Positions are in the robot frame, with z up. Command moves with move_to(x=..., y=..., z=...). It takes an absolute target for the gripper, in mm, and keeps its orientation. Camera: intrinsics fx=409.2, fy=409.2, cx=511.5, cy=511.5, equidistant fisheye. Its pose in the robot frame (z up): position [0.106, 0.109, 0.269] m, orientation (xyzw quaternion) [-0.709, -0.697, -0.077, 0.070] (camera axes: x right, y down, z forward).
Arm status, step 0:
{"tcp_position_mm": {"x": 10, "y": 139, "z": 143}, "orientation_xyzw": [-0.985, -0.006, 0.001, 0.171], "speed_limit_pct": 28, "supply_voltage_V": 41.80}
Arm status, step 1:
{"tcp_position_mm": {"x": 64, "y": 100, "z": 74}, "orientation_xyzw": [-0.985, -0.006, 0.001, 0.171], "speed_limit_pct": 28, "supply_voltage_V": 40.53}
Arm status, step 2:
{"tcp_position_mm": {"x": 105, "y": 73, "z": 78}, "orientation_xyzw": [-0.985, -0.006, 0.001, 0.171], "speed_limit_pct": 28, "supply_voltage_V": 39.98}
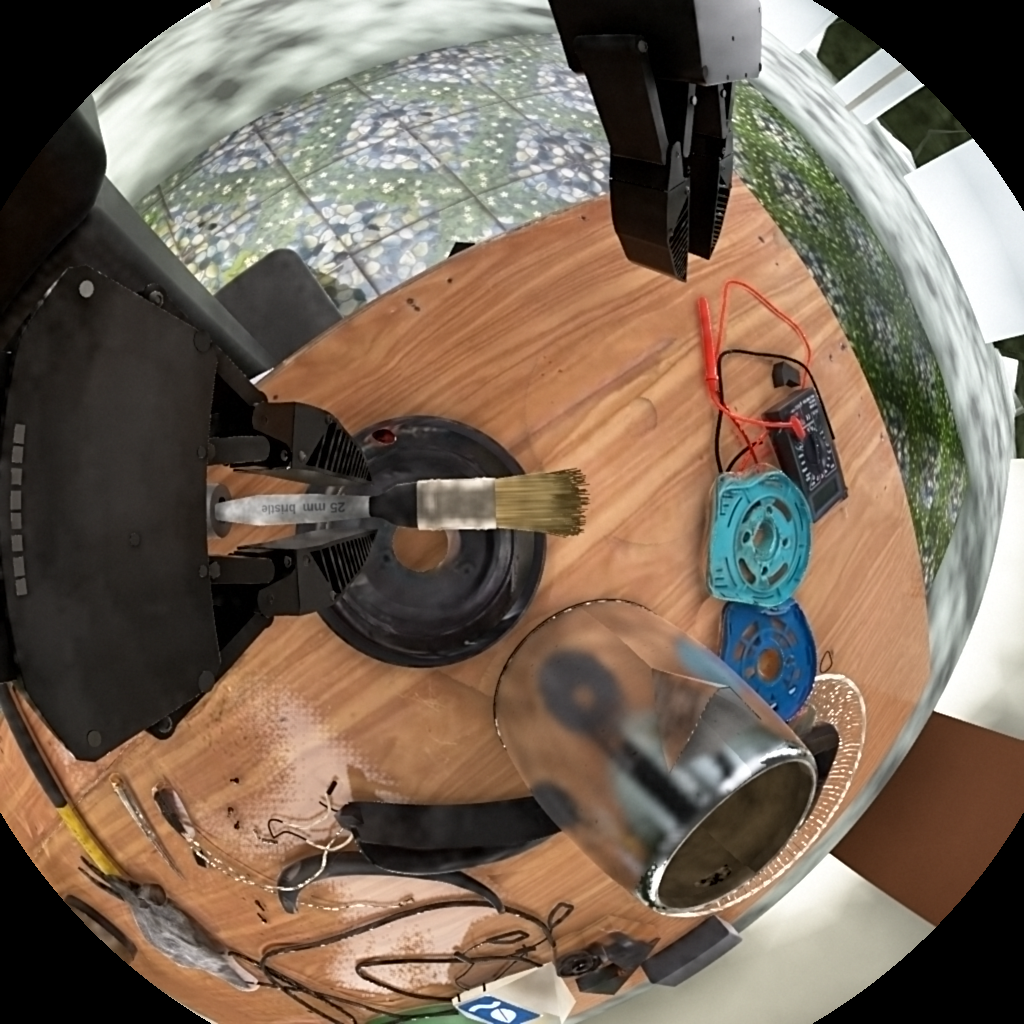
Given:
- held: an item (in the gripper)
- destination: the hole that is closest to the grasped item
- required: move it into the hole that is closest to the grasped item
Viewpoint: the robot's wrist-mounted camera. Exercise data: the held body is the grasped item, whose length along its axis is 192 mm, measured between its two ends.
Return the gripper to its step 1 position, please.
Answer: move_to(x=64, y=100, z=74)
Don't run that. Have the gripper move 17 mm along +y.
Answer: move_to(x=105, y=90, z=78)
